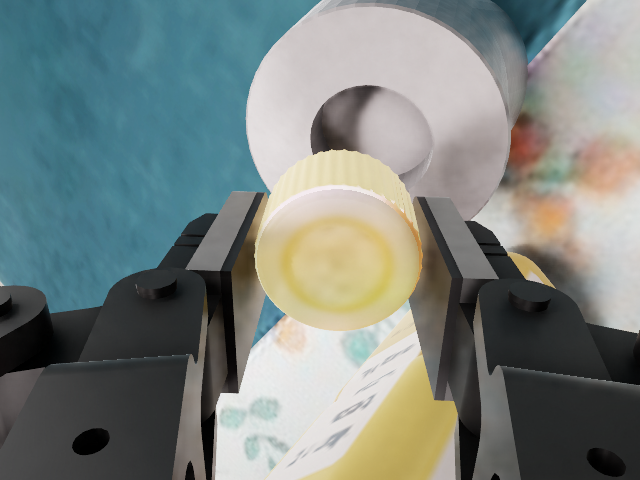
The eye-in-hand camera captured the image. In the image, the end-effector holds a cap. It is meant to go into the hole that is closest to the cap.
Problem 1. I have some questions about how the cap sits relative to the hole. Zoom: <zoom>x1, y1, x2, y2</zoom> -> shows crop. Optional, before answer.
<zoom>150, 0, 530, 380</zoom>
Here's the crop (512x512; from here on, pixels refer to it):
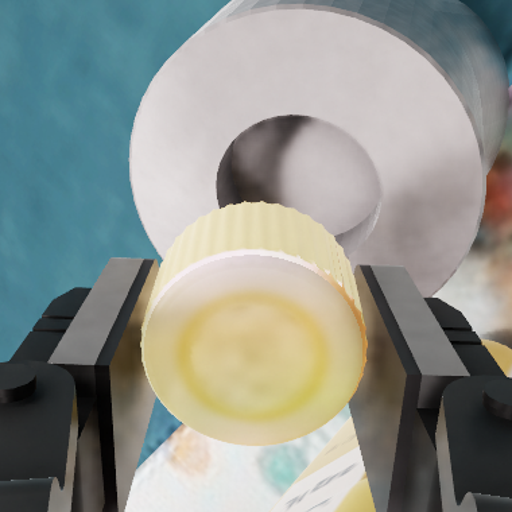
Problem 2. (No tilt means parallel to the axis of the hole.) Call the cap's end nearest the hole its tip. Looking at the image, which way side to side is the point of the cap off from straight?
Left
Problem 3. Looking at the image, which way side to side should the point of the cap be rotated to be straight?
Right
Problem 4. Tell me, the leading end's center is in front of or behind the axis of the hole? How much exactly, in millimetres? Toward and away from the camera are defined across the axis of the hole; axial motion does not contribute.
1.8 mm behind
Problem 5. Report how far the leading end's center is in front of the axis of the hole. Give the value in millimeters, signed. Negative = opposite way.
-1.8
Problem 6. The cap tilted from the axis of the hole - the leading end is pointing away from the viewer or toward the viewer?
Away
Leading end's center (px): (255, 296)
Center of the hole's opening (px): (296, 196)
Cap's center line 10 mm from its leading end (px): (253, 325)
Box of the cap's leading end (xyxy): [157, 200, 355, 381]
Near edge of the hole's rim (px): (326, 120)
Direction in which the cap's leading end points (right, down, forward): [0.06, -0.45, 0.89]
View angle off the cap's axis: 25°
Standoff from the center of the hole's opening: 31.6 mm
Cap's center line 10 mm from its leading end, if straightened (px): (239, 335)
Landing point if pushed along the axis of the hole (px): (292, 204)
